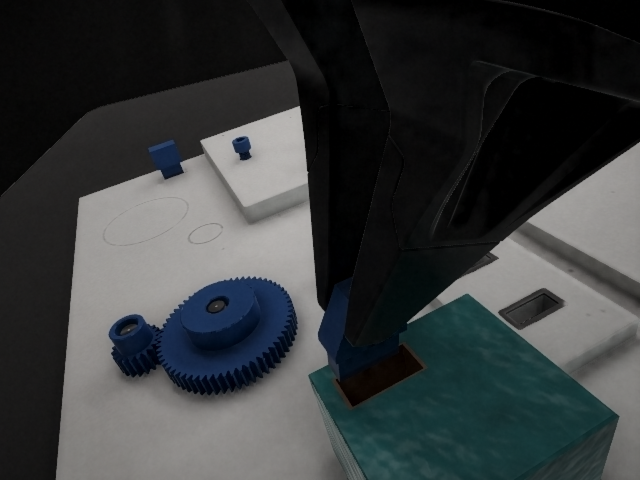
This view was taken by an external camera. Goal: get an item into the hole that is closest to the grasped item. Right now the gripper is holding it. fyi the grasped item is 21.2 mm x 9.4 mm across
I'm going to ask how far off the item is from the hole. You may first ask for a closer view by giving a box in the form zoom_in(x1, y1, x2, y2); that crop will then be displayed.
zoom_in(290, 260, 480, 450)
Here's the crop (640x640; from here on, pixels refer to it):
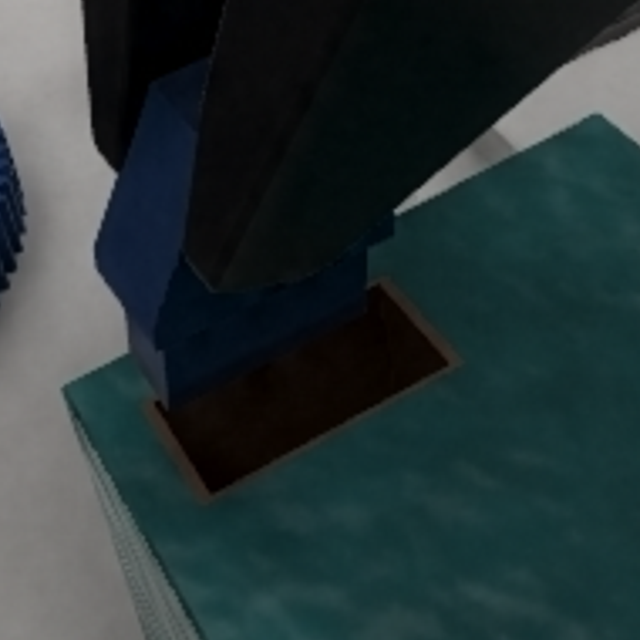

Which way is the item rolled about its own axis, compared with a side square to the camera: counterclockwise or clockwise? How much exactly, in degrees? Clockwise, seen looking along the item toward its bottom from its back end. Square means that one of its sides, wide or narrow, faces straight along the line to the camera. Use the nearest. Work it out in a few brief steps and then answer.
Across its bottom, its midline runs from (148, 383) to (343, 286)
Square to the camera, that would run from (134, 335) to (364, 332)
So it's rolled about 31° counterclockwise
=> Counterclockwise, 31°

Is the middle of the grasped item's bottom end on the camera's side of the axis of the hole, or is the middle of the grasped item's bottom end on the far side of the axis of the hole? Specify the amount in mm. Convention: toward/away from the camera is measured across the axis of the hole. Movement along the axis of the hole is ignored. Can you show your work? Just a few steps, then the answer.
Bottom at (248, 333), hole at (299, 383)
Gap along the axis ≈ 5.5 mm
Pushed straight in, it lands at (258, 377)
Its miss has a component of 13.5 px away from the camera
Scale that way ≈ 10.0 px/mm
Offset = 13.5 / 10.0 = 1.4 mm
=> Far side, 1.4 mm

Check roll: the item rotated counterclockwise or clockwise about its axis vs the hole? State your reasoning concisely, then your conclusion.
Across its bottom, its midline runs from (148, 383) to (343, 286)
Matched to the hole, that would run from (145, 379) to (346, 290)
So it's rolled about 3° counterclockwise
=> Counterclockwise

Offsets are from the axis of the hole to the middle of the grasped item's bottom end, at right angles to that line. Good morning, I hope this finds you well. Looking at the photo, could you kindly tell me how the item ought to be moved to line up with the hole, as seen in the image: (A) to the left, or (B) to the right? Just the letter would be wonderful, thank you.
B

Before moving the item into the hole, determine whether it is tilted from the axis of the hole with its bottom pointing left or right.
Left

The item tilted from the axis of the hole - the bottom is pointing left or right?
Left

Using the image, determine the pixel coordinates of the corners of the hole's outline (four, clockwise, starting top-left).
(152, 401), (379, 283), (450, 364), (211, 495)

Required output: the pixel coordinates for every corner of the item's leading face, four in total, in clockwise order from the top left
(129, 354), (321, 261), (366, 313), (169, 413)
